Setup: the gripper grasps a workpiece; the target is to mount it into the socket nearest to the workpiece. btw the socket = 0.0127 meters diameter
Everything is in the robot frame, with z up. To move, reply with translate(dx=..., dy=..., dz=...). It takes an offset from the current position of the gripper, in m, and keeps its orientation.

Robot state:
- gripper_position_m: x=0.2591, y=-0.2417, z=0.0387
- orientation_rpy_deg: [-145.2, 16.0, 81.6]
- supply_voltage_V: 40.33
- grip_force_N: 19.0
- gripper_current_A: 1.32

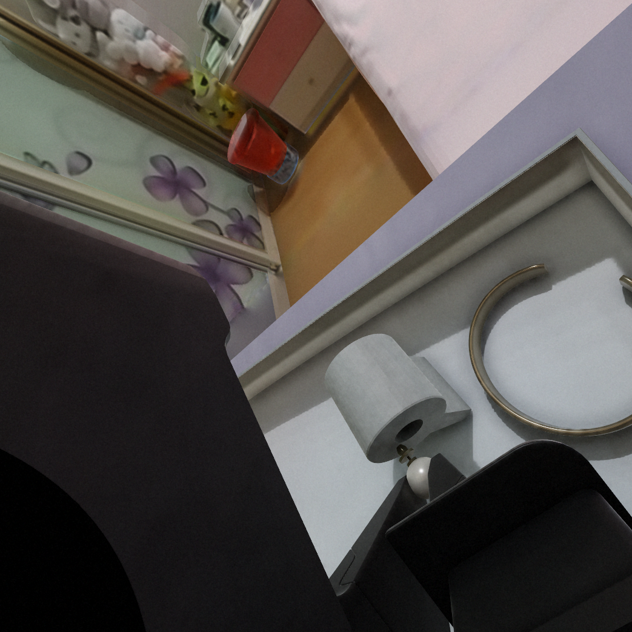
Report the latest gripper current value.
1.32 A
